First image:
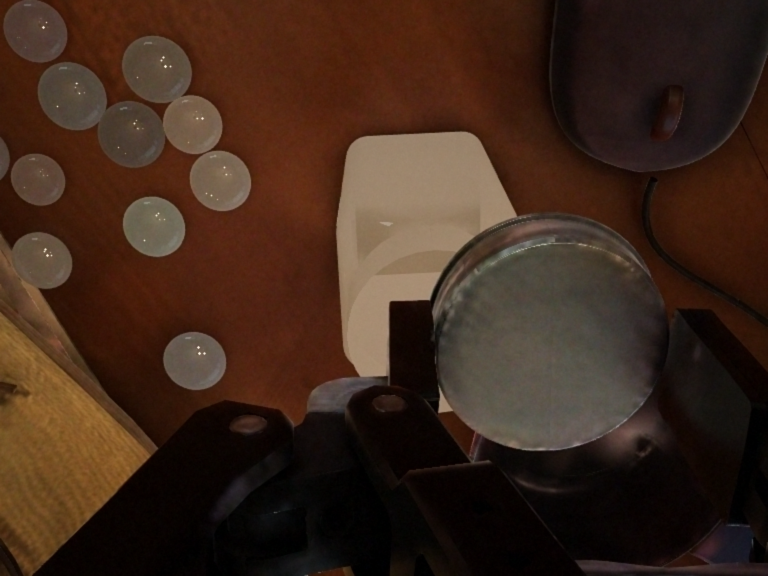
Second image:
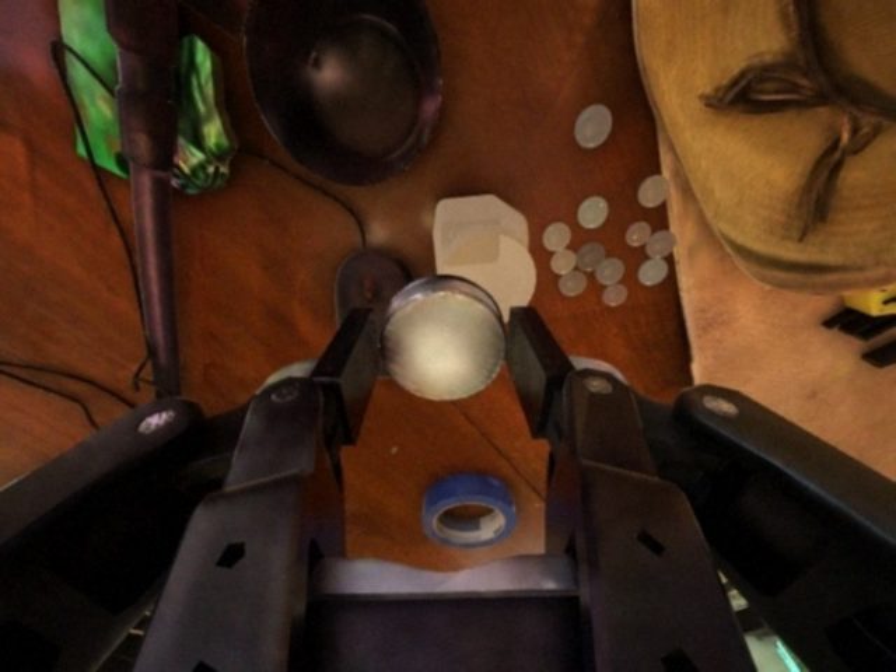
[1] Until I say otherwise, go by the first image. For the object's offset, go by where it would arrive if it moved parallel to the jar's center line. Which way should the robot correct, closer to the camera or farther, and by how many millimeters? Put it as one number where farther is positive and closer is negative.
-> +5.6 mm

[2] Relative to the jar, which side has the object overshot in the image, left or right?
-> Right

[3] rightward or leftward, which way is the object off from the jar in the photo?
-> rightward
